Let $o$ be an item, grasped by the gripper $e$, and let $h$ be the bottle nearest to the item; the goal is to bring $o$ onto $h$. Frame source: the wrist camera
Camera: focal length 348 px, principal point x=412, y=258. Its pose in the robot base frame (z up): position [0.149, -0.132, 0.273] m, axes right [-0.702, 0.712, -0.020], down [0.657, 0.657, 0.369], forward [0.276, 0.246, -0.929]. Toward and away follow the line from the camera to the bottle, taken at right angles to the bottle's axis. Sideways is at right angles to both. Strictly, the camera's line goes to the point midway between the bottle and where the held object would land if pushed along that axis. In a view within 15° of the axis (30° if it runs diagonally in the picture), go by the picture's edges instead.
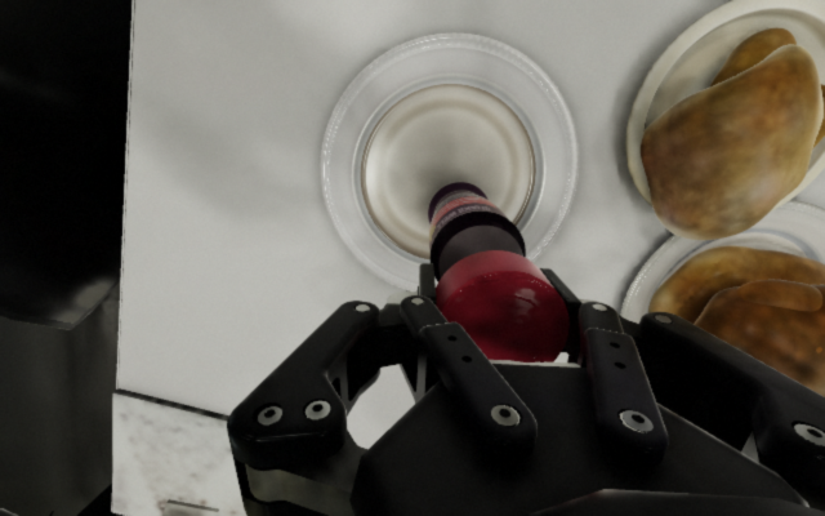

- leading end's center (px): x=490, y=304
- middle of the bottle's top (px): x=481, y=265
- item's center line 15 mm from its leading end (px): x=498, y=324
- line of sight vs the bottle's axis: 25°
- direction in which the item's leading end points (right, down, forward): [0.02, -0.37, 0.93]
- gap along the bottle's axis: 30 mm
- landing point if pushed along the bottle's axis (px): x=479, y=275
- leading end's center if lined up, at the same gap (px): x=492, y=294
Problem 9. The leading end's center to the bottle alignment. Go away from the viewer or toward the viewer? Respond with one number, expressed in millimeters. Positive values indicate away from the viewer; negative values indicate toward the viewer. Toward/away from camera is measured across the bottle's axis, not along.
-4
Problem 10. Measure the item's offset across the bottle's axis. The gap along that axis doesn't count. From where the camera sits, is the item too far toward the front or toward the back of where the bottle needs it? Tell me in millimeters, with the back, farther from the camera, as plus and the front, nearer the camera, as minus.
+4 mm
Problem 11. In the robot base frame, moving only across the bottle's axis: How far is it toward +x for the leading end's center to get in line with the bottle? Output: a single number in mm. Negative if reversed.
-4
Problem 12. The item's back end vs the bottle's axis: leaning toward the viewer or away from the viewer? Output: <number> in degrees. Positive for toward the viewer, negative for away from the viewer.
0
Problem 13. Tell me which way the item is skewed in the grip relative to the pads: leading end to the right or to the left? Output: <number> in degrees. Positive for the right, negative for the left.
0
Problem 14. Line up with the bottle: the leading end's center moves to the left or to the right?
right
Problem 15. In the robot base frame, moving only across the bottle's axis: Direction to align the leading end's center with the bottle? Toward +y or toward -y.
-y
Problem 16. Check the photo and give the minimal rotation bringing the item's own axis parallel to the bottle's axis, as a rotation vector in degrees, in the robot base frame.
[0, 0, 0]
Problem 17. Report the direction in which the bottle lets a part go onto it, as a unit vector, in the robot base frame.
[0.00, 0.00, -1.00]
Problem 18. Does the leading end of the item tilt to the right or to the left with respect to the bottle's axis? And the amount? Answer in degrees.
0°
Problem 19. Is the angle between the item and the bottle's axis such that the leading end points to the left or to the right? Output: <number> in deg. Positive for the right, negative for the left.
0
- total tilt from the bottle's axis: 0°
